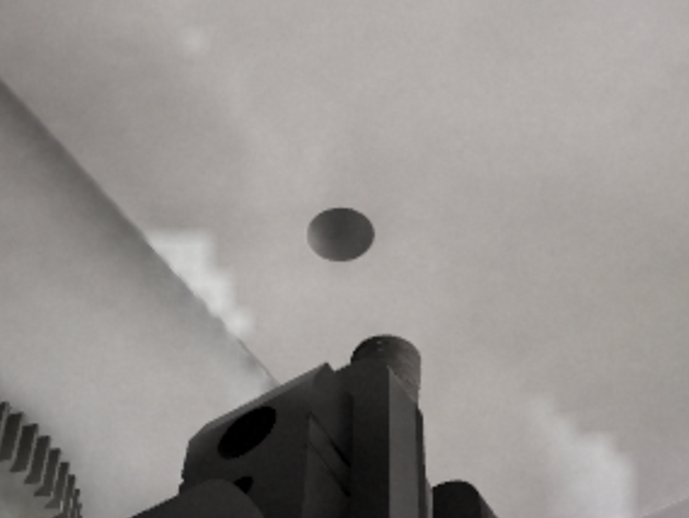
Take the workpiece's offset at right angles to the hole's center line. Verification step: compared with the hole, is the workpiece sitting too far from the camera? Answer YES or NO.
NO
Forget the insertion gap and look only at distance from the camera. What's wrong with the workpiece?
Too close to the camera.
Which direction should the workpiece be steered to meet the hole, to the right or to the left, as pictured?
It should be steered to the left.
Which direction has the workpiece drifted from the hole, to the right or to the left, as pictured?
It has drifted to the right.
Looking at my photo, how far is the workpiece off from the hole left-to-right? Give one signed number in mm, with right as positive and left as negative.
+4.9 mm
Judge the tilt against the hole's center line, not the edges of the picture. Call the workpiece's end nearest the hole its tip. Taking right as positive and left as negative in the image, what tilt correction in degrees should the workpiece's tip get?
-7.4°
